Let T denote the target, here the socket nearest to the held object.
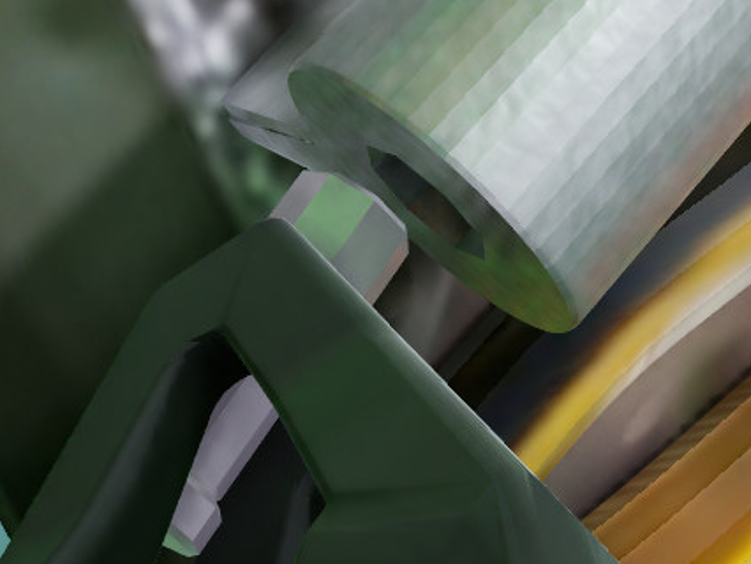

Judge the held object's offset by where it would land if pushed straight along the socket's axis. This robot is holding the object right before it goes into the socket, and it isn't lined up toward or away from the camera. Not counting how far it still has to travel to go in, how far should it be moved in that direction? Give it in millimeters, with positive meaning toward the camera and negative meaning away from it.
+4 mm
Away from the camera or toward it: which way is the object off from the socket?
away
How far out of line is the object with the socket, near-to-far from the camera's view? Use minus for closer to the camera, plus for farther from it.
+4 mm
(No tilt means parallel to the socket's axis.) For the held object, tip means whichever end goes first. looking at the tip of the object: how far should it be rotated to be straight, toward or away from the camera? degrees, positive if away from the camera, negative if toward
-6°
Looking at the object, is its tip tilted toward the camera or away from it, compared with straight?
away
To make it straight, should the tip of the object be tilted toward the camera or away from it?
The tip should be tilted 6° toward the camera.
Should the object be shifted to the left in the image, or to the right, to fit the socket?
It should be shifted to the right.
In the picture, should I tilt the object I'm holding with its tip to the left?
No
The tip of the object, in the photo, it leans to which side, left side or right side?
left
